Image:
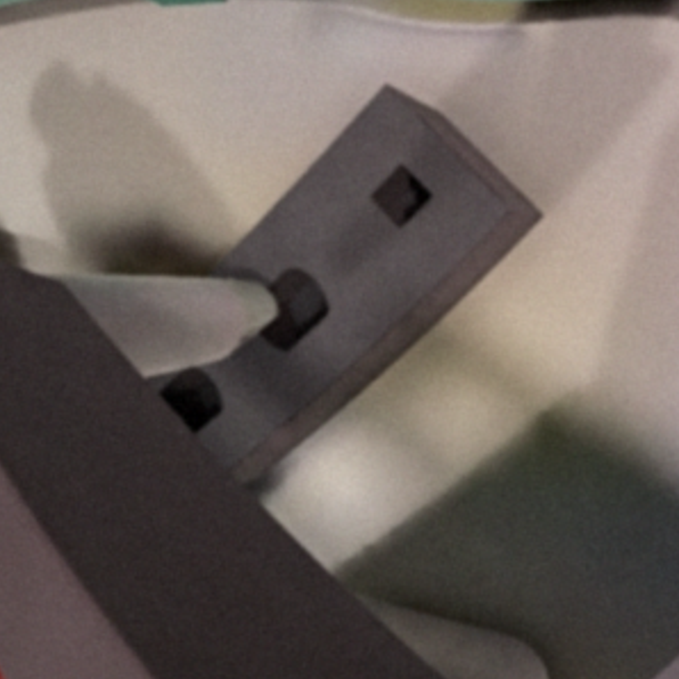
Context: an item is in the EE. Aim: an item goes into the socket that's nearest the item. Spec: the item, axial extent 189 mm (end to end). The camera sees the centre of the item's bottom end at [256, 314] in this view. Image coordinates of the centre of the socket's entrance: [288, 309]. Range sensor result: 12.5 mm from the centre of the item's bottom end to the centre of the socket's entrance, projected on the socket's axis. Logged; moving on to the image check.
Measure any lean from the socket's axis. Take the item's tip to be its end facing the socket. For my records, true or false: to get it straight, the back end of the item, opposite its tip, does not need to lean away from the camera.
False
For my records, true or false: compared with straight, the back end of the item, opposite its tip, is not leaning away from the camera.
True
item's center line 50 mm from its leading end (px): [128, 328]
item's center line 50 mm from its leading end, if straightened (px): [75, 331]
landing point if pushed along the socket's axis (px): [287, 310]
